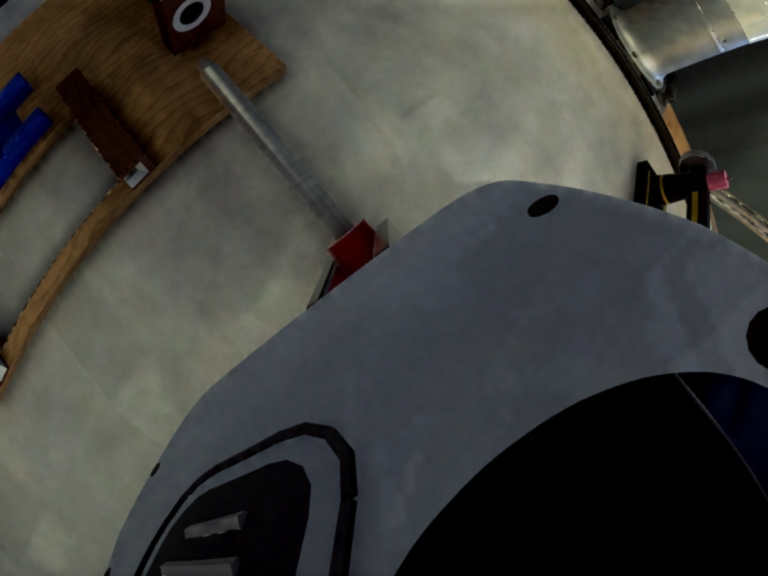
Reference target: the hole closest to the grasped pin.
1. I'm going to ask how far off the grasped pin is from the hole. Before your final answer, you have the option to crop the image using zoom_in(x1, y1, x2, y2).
zoom_in(80, 0, 260, 180)
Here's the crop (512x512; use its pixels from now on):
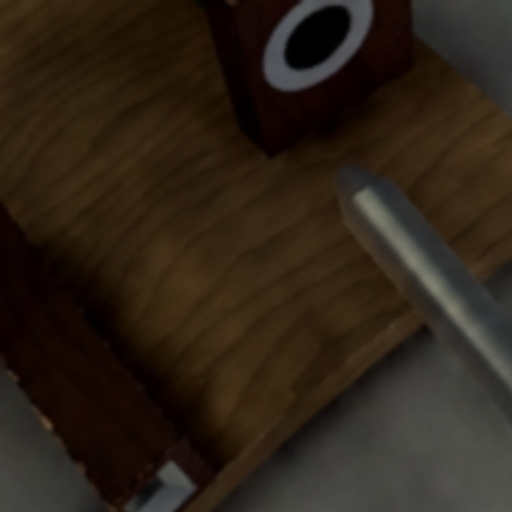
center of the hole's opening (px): [317, 38]
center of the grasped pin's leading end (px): [343, 172]
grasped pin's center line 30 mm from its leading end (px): [452, 302]
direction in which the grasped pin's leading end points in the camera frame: [-0.62, -0.74, -0.26]
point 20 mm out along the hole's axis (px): [382, 95]
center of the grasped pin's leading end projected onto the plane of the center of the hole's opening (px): [241, 75]
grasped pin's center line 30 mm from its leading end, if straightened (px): [465, 291]
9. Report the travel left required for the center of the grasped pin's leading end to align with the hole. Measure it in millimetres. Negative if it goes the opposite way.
-12.3
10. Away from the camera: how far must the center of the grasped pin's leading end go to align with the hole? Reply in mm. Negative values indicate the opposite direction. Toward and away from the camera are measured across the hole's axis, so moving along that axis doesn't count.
7.6
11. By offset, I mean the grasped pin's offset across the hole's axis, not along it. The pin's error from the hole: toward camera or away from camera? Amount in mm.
Toward camera, 7.6 mm.
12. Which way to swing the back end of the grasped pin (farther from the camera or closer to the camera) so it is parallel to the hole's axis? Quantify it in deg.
farther, 0.8°
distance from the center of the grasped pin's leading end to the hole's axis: 14.5 mm
